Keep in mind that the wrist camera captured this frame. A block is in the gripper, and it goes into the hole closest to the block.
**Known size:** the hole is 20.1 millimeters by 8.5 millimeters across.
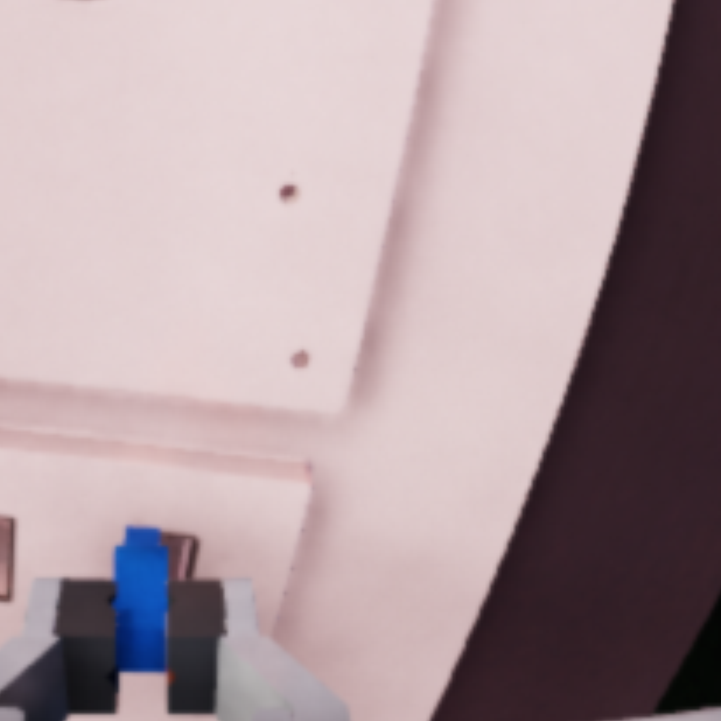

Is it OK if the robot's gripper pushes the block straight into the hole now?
Not yet. Tilt the block's rear end 4.6° to the far side, pivoting on its leading end. Twist it 7.5° clockwise, as seen from its rear end. Move the block 4.1 mm right and 9.6 mm to the far side. Then guide it straight in.
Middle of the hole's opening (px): (164, 577)
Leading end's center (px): (143, 566)
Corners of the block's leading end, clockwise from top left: (125, 526), (160, 526), (160, 604), (127, 604)
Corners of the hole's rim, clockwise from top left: (149, 535), (192, 540), (178, 616), (137, 613)
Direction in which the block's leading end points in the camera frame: [0.03, -0.41, 0.91]
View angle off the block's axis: 33.7°
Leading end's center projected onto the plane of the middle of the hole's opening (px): (143, 539)
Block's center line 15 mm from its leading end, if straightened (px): (142, 619)
